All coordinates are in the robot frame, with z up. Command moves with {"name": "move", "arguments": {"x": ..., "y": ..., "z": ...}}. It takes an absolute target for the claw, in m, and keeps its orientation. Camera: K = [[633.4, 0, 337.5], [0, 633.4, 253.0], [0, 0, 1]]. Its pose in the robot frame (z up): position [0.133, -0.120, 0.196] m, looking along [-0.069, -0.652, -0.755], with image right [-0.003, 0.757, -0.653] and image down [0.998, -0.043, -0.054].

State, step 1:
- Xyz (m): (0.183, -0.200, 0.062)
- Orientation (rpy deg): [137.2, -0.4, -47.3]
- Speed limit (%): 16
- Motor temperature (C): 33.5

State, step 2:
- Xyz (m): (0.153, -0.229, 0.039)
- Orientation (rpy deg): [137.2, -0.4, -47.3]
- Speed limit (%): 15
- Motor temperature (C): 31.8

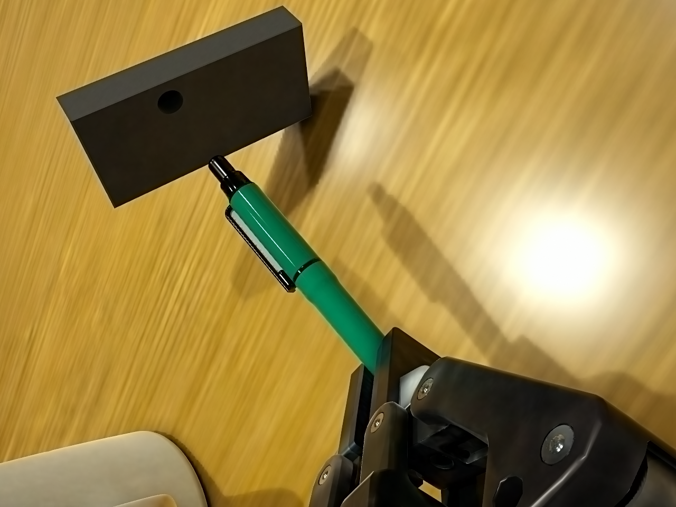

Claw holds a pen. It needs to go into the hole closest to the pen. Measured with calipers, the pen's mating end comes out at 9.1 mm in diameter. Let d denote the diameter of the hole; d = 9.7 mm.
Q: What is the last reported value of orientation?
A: [137.2, -0.4, -47.3]

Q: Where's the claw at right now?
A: (0.153, -0.229, 0.039)

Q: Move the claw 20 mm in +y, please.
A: {"name": "move", "arguments": {"x": 0.153, "y": -0.209, "z": 0.039}}

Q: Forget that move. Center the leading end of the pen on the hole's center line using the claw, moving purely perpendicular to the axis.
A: {"name": "move", "arguments": {"x": 0.151, "y": -0.227, "z": 0.044}}
